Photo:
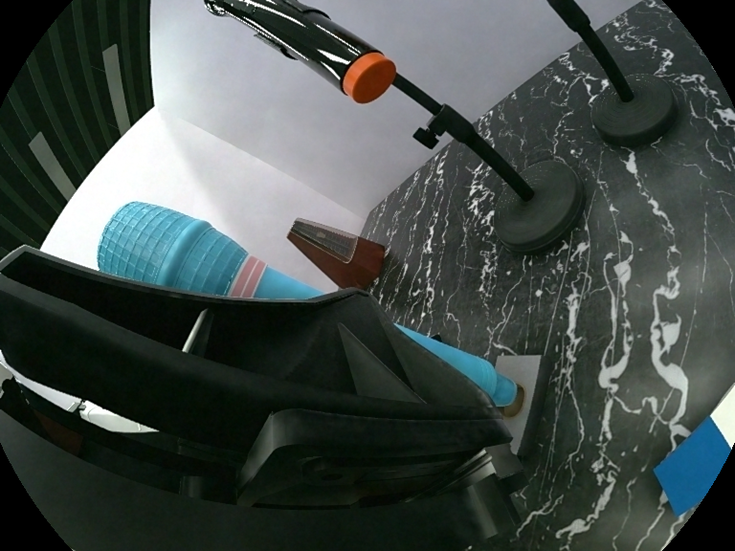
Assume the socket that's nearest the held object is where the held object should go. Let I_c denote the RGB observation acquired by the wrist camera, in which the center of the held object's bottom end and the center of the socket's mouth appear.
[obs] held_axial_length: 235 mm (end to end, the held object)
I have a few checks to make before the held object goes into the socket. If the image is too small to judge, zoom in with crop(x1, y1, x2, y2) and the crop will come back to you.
crop(460, 350, 560, 450)
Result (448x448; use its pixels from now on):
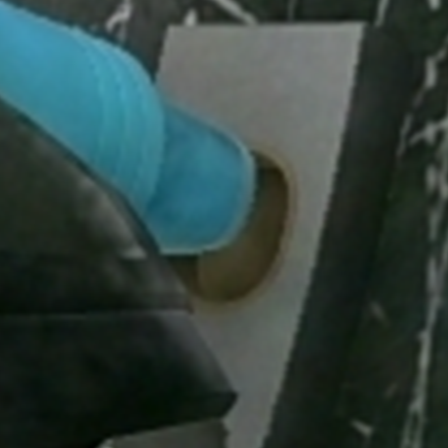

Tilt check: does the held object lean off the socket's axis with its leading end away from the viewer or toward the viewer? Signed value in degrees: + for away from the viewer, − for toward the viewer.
-0.5

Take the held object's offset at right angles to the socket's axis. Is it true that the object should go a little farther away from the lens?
Yes

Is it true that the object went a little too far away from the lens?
No

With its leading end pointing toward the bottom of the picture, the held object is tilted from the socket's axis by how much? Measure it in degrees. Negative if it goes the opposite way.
-3.4

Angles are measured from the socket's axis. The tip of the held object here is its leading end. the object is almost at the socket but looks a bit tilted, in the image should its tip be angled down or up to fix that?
its tip should be angled down.

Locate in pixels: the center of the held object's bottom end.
(217, 195)

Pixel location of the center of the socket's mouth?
(216, 224)

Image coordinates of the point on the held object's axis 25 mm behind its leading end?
(121, 170)

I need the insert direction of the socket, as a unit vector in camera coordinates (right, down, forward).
[0.83, 0.46, 0.32]

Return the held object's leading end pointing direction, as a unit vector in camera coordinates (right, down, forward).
[0.85, 0.41, 0.32]

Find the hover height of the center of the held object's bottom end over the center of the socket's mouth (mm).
11.7 mm

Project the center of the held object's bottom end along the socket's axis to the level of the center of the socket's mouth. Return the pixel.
(254, 209)

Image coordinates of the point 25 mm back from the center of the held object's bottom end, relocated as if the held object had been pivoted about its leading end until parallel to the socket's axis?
(126, 161)

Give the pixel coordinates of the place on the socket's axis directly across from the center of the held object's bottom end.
(178, 211)
